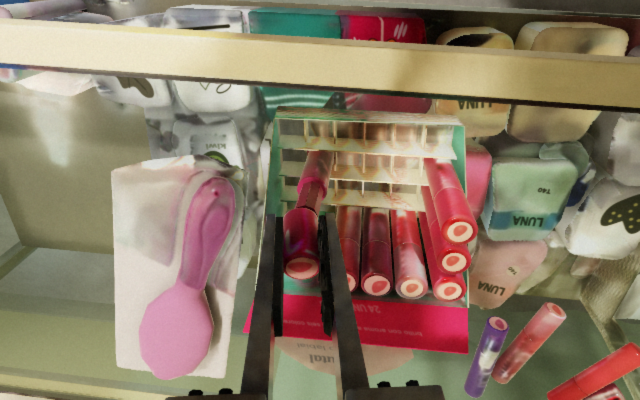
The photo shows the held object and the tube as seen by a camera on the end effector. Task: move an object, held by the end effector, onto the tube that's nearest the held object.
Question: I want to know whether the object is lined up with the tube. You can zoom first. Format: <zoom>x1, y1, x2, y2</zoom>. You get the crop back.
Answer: <zoom>250, 180, 370, 300</zoom>
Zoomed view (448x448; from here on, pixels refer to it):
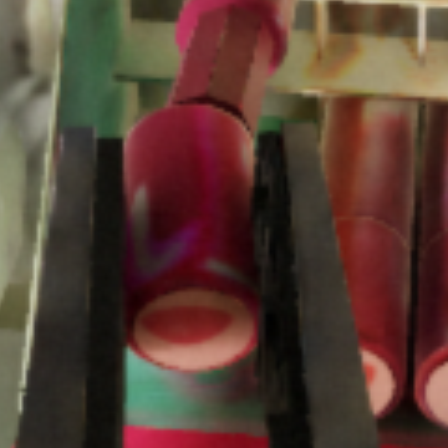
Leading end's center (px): (188, 150)
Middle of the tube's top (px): (205, 135)
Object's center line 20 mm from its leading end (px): (191, 264)
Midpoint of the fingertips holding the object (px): (190, 190)
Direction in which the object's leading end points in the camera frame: [-0.06, -0.64, 0.76]
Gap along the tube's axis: 6.9 mm
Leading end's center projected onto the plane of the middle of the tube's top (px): (196, 122)
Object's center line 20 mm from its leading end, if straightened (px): (162, 241)
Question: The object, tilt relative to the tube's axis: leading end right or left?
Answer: Left
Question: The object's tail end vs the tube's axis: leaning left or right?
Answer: Right
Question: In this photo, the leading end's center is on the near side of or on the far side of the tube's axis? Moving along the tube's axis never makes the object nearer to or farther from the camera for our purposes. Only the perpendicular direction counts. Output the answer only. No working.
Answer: Near side
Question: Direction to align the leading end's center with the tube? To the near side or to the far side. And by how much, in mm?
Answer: 1.6 mm to the far side
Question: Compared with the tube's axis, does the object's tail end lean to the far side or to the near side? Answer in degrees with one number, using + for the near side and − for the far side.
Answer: -8
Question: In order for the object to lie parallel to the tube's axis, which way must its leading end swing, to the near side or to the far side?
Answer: Far side
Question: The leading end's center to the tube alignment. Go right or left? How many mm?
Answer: 1.6 mm right
